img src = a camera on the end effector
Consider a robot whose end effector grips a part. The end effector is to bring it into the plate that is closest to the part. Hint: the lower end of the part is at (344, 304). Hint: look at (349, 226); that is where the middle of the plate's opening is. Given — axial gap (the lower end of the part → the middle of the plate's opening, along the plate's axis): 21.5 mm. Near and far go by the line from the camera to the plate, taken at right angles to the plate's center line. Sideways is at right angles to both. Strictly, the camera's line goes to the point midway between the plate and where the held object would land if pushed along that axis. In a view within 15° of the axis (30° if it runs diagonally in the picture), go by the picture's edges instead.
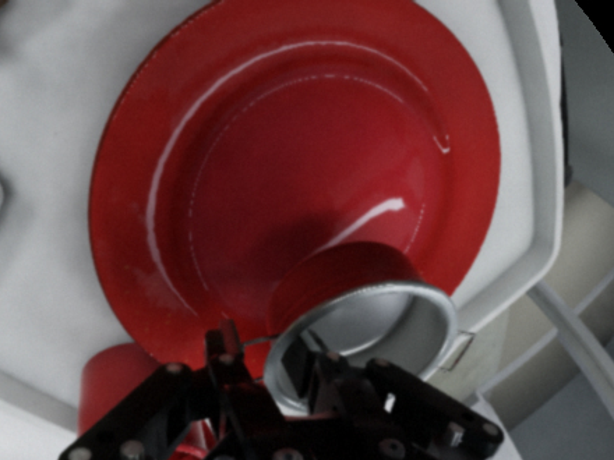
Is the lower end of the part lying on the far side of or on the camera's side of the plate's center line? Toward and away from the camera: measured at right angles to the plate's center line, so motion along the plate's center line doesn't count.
far side
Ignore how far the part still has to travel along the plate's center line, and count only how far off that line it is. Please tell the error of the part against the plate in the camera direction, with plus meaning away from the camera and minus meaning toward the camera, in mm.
+19.6 mm
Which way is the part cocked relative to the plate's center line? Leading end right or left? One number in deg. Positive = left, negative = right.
-9
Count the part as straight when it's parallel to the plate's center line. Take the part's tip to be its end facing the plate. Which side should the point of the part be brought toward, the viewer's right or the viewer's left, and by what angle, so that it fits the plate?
The viewer's left, 9°
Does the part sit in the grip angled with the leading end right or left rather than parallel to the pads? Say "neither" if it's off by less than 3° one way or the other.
neither
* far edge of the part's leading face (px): (373, 339)
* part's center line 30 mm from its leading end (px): (361, 349)
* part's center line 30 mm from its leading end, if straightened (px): (370, 344)
